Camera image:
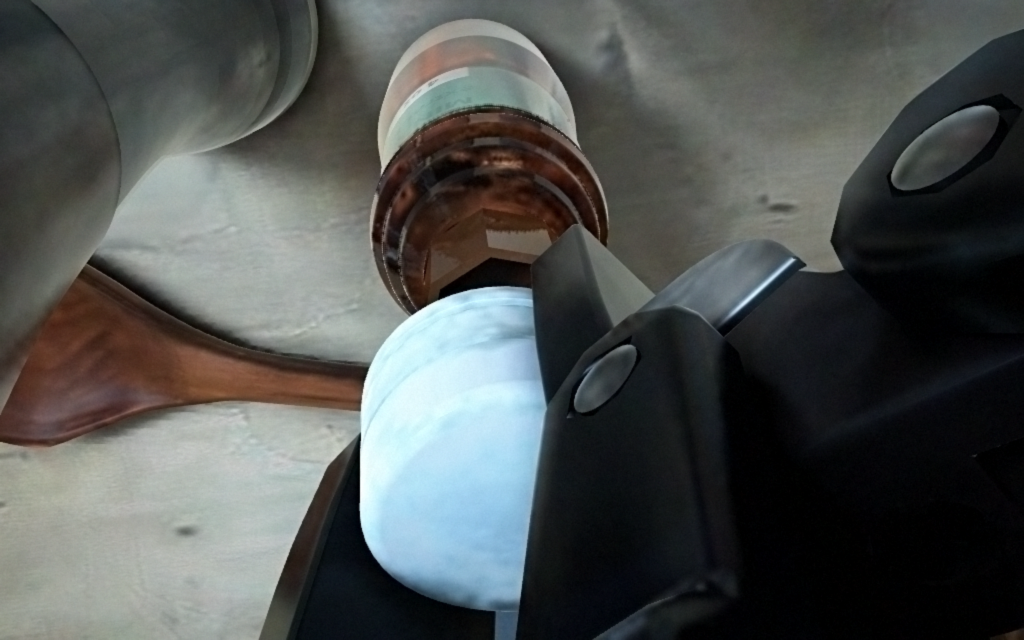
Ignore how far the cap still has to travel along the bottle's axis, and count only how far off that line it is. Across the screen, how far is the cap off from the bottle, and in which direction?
2.3 mm to the left

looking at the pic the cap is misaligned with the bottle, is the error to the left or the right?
to the left

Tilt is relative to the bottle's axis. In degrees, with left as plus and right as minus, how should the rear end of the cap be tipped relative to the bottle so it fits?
+2°

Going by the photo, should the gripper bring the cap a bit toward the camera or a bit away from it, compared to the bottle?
A bit away from the camera, 3.3 mm.

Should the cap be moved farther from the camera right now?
Yes

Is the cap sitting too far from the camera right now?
No
